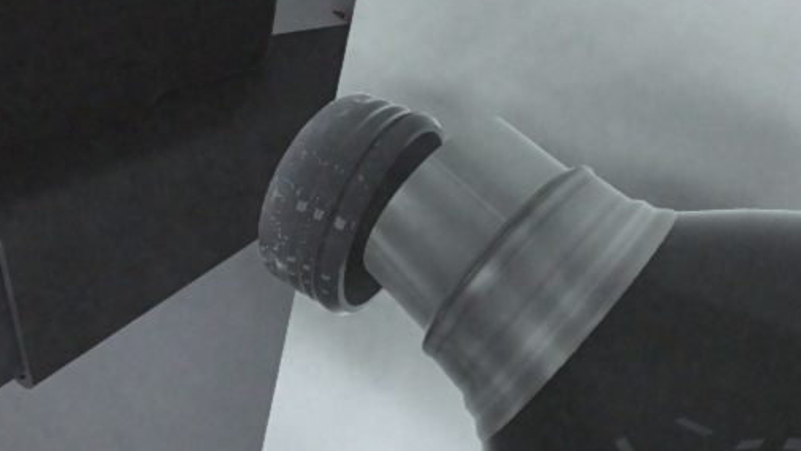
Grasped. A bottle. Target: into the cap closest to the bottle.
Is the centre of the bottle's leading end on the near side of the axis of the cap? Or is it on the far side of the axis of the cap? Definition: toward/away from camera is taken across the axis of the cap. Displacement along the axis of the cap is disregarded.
near side
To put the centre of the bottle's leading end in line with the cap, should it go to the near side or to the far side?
far side
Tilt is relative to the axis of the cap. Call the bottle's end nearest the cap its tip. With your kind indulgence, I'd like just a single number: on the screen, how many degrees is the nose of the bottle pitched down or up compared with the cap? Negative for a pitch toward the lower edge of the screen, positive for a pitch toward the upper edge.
+17°
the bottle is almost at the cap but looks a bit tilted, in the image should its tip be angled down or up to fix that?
its tip should be angled down.
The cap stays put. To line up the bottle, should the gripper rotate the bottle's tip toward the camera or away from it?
Rotate the tip 5° toward the camera.
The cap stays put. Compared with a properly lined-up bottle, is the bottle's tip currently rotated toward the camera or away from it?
The tip is rotated 5° away from the camera.
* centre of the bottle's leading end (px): (441, 198)
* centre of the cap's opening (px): (399, 218)
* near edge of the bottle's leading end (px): (410, 175)
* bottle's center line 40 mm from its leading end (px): (644, 383)
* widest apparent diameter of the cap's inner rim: 193 px
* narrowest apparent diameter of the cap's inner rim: 57 px
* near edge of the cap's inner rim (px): (365, 207)
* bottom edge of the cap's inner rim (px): (357, 306)
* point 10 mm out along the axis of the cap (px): (448, 241)
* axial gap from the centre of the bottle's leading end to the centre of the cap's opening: 7 mm
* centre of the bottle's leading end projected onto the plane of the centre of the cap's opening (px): (406, 182)
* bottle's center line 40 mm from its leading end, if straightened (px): (682, 308)
